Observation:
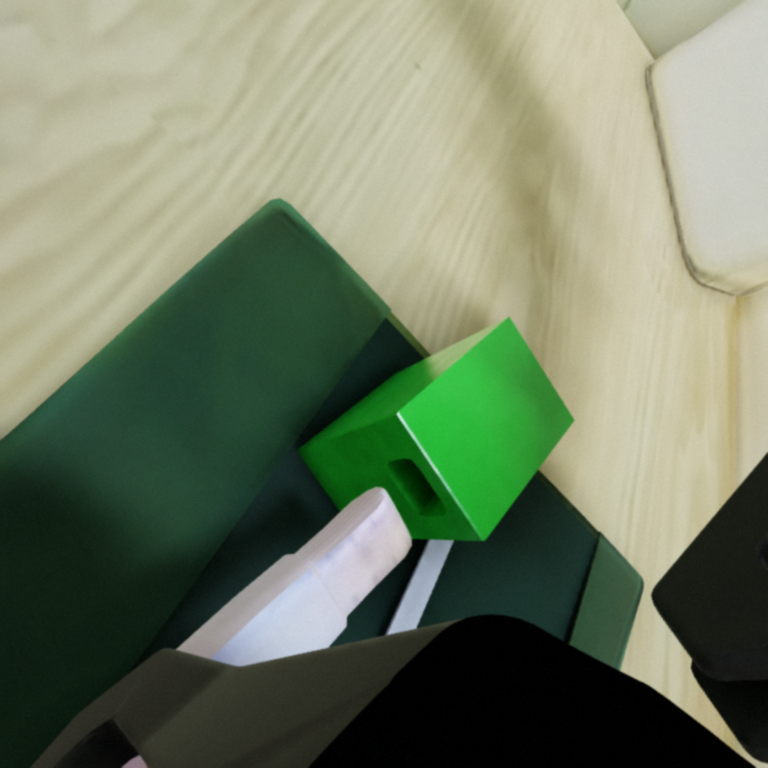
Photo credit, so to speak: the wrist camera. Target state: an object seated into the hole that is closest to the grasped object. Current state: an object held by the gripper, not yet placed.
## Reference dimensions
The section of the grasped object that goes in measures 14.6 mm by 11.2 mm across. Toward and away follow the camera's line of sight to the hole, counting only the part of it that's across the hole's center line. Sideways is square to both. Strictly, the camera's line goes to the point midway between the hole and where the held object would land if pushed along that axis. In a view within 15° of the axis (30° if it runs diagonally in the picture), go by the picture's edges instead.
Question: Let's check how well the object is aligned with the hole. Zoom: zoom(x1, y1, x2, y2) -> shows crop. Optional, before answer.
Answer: zoom(200, 330, 580, 710)
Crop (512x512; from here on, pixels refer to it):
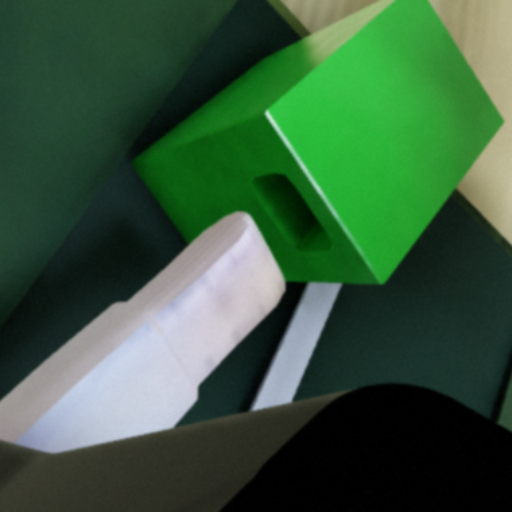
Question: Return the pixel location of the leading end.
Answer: (260, 246)
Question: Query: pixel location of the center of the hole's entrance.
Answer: (289, 213)
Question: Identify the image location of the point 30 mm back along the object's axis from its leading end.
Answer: (101, 401)
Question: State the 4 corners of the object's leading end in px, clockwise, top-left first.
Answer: (227, 208), (256, 213), (294, 284), (265, 276)
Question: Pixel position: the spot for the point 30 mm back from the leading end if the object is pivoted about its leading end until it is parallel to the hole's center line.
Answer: (106, 407)
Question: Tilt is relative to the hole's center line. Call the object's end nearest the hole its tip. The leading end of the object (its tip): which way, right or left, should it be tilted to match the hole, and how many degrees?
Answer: Left, 2°
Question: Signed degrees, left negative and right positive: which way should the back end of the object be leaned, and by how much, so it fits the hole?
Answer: +2°
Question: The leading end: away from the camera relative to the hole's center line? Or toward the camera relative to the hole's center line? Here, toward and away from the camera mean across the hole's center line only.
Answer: Toward
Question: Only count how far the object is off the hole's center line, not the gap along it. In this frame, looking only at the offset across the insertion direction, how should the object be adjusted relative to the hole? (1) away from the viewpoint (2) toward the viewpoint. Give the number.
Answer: 1
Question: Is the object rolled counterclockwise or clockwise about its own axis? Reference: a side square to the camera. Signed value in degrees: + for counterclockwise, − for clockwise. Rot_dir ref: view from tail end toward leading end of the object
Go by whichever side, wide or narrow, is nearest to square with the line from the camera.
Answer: -30
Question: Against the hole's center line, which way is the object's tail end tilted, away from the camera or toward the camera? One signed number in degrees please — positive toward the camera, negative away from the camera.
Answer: -1
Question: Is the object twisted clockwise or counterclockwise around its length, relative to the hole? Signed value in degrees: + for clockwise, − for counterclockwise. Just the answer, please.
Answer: 10
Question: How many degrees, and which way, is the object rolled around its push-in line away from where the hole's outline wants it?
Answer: 10° clockwise.
